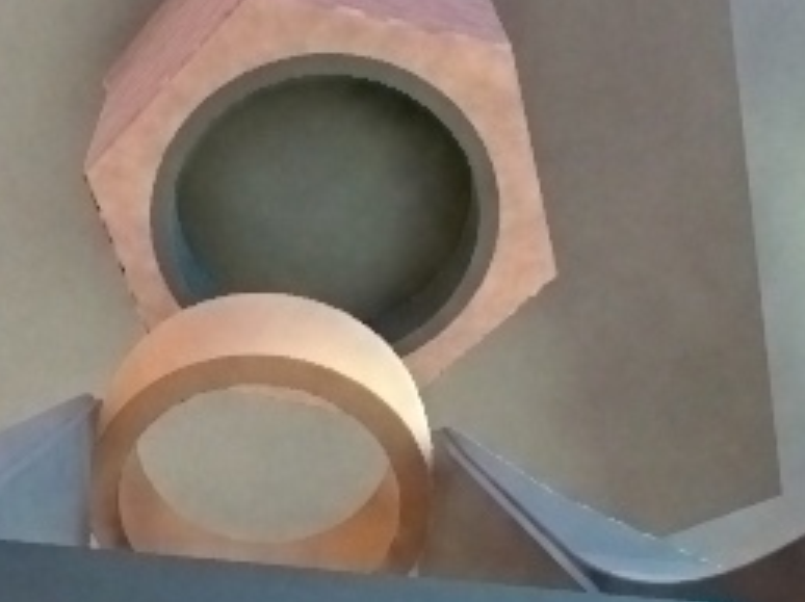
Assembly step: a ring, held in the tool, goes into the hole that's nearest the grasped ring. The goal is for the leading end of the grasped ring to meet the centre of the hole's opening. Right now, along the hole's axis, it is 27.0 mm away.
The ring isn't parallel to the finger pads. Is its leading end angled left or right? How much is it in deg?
0°
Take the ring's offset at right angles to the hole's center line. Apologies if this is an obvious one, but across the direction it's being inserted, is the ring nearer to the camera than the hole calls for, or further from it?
further
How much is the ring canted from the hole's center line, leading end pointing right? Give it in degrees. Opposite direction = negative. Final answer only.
1
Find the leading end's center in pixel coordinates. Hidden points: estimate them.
(263, 437)
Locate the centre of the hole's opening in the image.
(324, 226)
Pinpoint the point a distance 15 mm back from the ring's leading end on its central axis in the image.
(259, 504)
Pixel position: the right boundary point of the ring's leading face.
(425, 437)
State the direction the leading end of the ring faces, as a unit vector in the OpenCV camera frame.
[0.04, -0.53, 0.85]
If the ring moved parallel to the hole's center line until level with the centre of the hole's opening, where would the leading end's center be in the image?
(266, 332)
